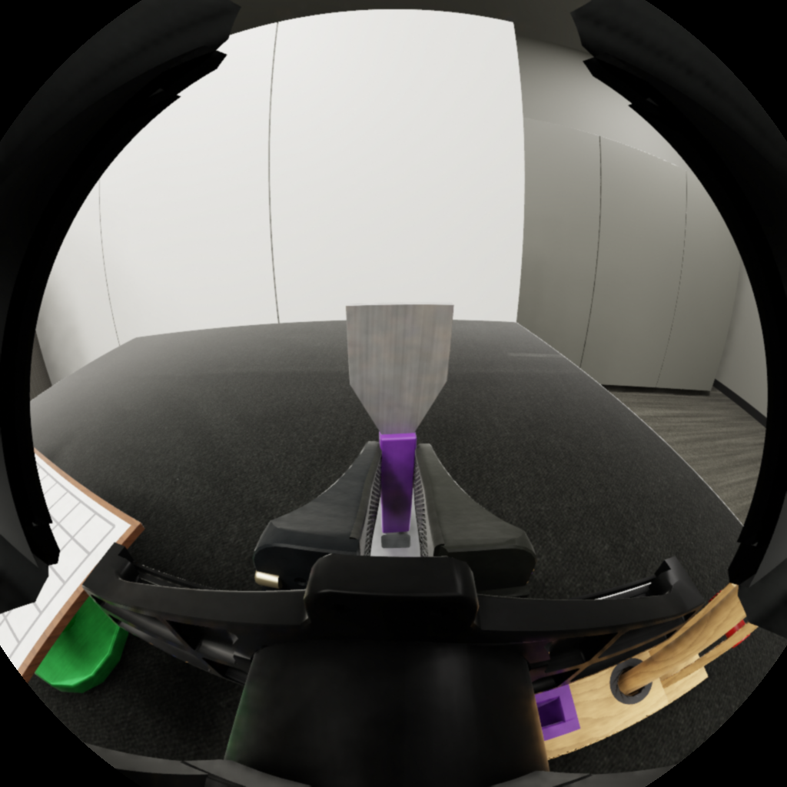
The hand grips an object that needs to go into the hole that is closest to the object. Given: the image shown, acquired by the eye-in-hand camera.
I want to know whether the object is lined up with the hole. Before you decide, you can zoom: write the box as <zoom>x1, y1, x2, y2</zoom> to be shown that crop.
<zoom>330, 440, 450, 560</zoom>
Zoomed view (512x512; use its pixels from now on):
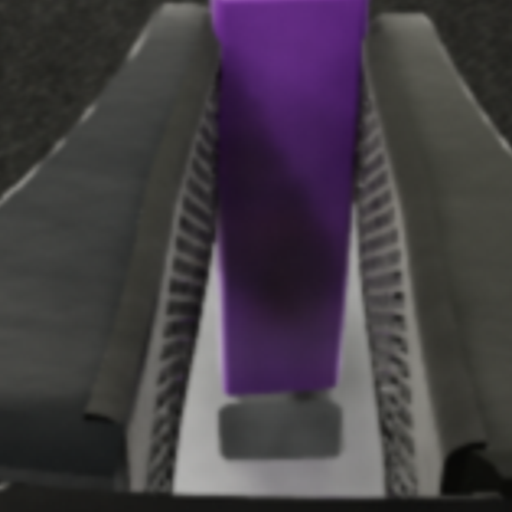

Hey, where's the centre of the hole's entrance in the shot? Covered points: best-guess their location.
(280, 430)

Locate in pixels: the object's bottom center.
(278, 370)

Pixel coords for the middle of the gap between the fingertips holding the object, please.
(286, 69)

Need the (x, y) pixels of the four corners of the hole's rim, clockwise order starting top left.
(218, 403), (340, 400), (345, 457), (218, 460)

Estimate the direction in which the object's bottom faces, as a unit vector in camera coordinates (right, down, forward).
[-0.01, 0.86, 0.51]

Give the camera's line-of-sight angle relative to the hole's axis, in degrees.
36.9

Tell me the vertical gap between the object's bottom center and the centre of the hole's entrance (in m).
0.002

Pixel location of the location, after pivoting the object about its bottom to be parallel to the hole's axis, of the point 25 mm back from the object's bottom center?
(277, 225)

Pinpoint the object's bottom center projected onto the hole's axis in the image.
(280, 420)

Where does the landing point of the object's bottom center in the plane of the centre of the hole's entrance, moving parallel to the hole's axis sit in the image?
(278, 381)

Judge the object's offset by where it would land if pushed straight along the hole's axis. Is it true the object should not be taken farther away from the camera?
Yes

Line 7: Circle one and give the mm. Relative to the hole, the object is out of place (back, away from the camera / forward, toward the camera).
Back, away from the camera, 8 mm

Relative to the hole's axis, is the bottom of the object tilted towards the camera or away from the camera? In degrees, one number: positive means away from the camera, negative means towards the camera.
3.9

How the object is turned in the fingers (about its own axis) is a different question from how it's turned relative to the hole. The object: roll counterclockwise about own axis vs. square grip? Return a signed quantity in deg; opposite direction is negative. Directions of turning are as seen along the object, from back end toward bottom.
7.1

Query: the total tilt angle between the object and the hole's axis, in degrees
4.0
